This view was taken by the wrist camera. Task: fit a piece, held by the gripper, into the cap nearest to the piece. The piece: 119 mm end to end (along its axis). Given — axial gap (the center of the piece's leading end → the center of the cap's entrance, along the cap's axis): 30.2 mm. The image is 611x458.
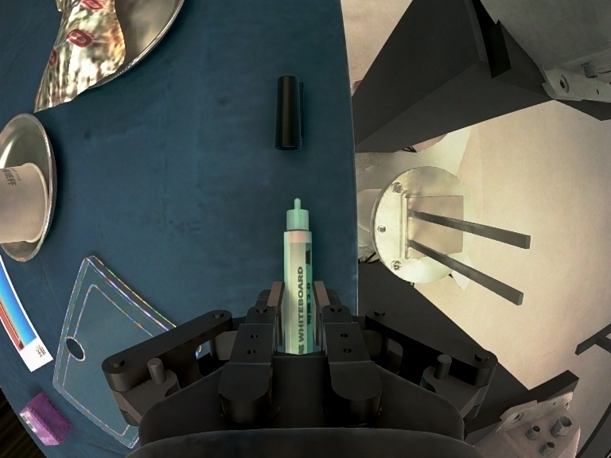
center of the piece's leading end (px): x=297, y=198
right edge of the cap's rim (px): x=299, y=148
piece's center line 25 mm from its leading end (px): x=297, y=240
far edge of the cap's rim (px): x=288, y=150
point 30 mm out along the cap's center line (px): x=288, y=197
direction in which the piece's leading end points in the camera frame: [-0.01, -0.99, 0.12]
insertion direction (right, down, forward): [-0.01, -0.99, -0.14]
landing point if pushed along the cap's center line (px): x=296, y=147
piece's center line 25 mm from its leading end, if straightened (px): x=297, y=240
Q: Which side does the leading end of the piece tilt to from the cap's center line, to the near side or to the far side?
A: far side
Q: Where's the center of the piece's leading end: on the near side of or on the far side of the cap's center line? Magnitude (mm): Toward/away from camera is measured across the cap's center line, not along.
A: Unclear from this view: probably between 12.0 mm to the near side and 5.0 mm to the far side. I'd look again from closer, or from another side.
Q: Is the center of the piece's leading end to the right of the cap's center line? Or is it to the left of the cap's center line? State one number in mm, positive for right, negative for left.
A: 5.3
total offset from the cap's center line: 7.0 mm
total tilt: 15.4°
